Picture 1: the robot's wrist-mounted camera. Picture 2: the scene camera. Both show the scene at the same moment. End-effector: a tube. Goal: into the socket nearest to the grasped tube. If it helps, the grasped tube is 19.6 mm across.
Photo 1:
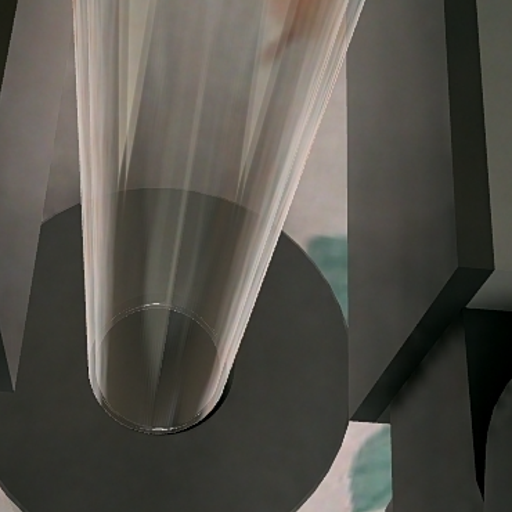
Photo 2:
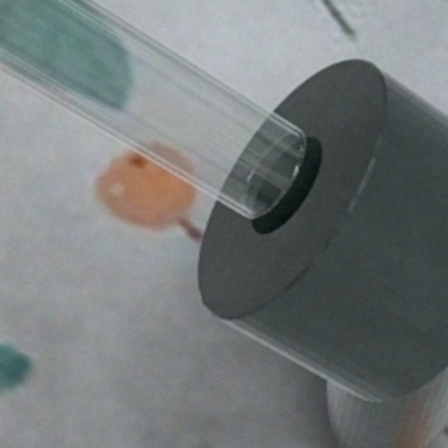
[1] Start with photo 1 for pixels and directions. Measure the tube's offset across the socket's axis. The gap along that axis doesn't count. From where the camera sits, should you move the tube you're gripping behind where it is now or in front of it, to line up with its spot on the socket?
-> Behind
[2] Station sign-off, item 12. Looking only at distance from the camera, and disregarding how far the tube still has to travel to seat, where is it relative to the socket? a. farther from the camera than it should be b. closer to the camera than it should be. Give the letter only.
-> b
